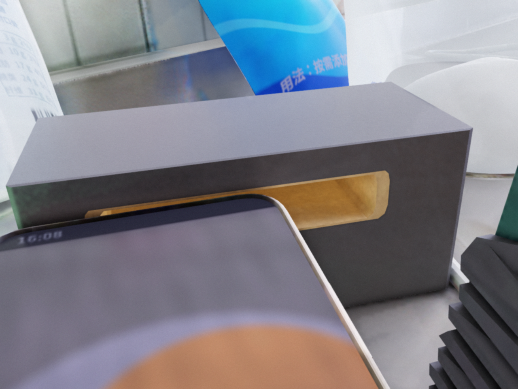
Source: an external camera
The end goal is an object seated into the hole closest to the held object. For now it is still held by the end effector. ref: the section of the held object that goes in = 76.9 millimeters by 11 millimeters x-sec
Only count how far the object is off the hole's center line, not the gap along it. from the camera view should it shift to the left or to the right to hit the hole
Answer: to the right
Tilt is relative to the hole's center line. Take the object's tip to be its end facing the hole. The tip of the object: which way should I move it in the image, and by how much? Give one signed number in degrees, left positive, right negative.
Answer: -2°
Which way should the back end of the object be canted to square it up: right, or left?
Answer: It should be canted left.
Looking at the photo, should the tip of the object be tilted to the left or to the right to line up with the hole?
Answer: To the right.
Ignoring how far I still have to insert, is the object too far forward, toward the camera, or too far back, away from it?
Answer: It's too far forward.
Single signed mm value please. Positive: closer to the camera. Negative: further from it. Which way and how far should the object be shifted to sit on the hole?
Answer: -6.7
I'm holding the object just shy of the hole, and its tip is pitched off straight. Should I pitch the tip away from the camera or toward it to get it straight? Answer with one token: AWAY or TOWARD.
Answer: AWAY
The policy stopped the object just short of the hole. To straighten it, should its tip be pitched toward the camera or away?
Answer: Its tip should be pitched away from the camera.
